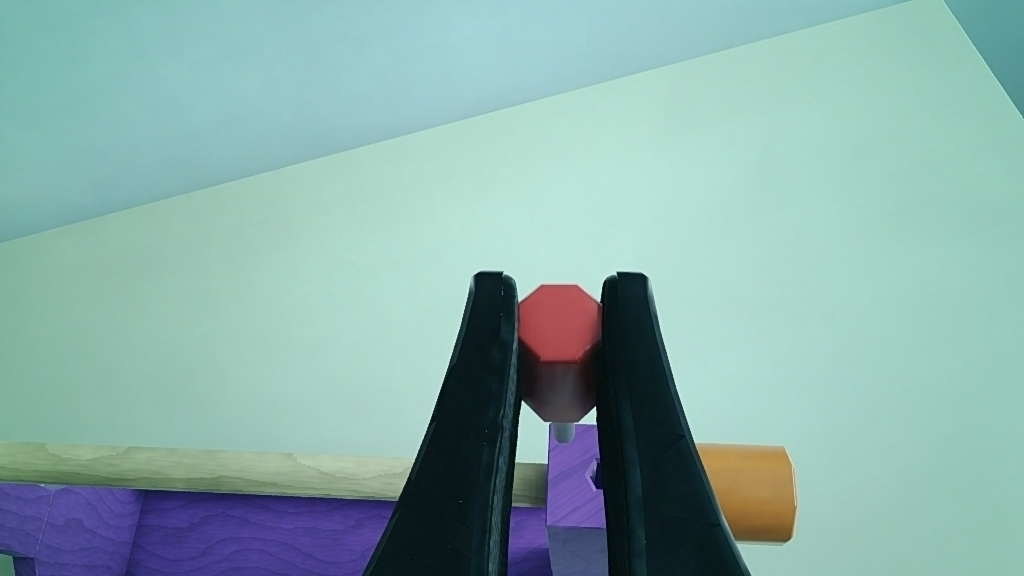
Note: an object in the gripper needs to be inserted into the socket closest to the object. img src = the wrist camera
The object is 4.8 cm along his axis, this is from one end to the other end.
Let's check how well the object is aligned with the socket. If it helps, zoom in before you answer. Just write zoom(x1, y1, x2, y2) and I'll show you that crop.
zoom(460, 360, 660, 560)
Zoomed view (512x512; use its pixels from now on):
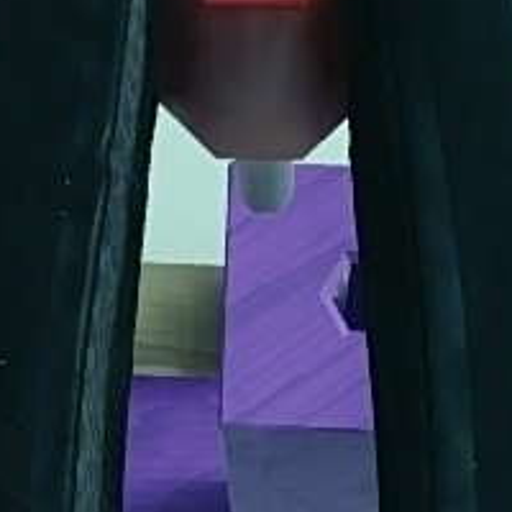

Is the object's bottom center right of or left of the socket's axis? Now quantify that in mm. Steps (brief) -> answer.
Bottom at (266,201), socket at (369,295)
Gap along the axis ≈ 20.4 mm
Pushed straight in, it lands at (267,268)
Its miss has a component of 100.8 px left
Scale that way ≈ 12.22 px/mm
Offset = 100.8 / 12.22 = 8.2 mm
Answer: left, 8.2 mm

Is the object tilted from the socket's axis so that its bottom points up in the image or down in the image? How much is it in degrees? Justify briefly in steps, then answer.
Bottom at (266,201)
30 mm back along its center line: (259,32)
If it were straight, that would be at (263,68)
The difference has a component of 37.3 px up in the image
At about 15.31 px/mm, that's 37.3 / 15.31 = 2.4 mm
Its rear end leans asin(2.4 / 30) = 5° that way, so its bottom points down in the image
Answer: down, 5°

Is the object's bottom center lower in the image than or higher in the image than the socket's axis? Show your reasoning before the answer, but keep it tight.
Bottom at (266,201), socket at (369,295)
Gap along the axis ≈ 20.4 mm
Pushed straight in, it lands at (267,268)
Its miss has a component of 27.6 px up in the image
Scale that way ≈ 12.12 px/mm
Offset = 27.6 / 12.12 = 2.3 mm
Answer: higher

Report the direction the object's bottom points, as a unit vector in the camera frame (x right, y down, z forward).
[0.07, 0.50, 0.86]
